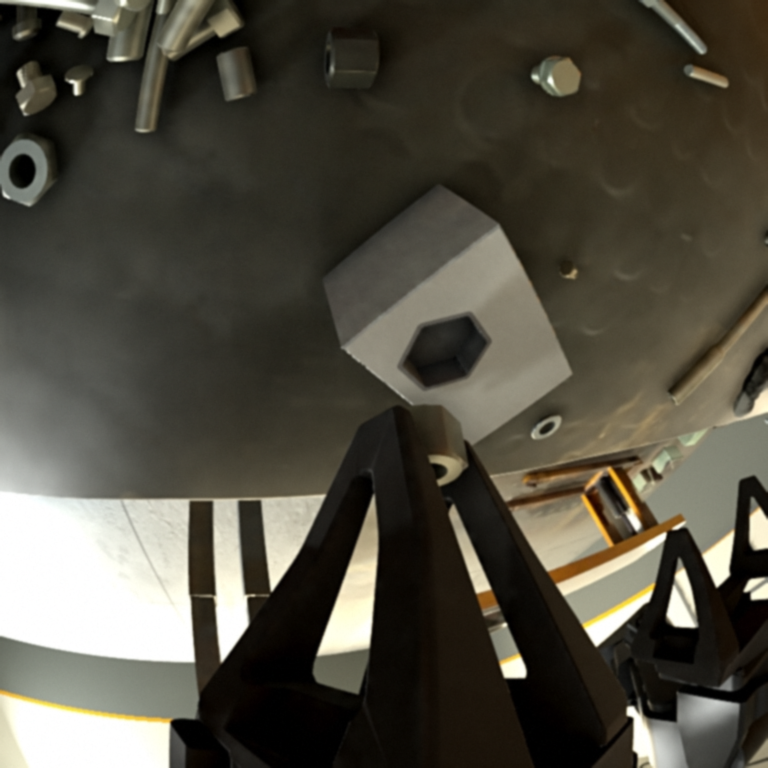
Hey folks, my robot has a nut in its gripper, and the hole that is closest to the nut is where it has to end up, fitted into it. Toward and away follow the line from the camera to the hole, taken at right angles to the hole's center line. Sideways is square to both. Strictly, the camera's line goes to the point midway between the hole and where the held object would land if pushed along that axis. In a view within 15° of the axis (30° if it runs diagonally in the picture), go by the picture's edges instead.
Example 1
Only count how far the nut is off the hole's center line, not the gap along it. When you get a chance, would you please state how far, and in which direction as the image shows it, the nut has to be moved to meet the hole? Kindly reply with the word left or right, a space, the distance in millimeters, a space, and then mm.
right 13.1 mm

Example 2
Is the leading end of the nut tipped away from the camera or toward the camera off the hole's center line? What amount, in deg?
Toward, 1 deg

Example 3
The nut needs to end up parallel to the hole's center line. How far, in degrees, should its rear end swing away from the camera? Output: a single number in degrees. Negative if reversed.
-1

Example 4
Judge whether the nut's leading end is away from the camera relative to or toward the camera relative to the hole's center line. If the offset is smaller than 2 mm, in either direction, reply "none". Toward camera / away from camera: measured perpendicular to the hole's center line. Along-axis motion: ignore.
Away

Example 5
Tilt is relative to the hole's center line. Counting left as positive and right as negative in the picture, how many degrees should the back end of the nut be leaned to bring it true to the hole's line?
-14°
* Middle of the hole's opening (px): [446, 353]
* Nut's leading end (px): [420, 424]
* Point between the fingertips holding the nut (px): [415, 432]
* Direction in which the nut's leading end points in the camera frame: [-0.04, -0.76, 0.64]
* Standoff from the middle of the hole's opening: 7.0 mm
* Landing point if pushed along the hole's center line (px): [411, 404]
